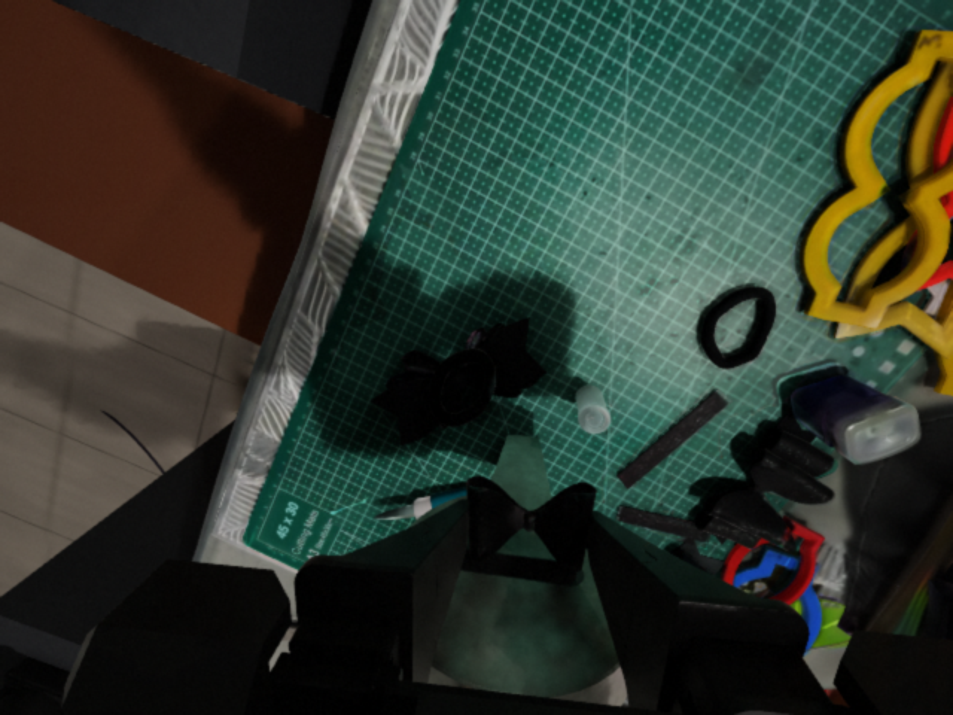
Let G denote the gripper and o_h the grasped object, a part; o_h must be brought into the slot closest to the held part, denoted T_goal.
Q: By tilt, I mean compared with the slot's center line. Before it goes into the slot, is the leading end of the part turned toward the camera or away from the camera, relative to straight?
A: toward
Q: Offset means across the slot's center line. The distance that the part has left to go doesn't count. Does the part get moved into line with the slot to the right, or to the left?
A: left
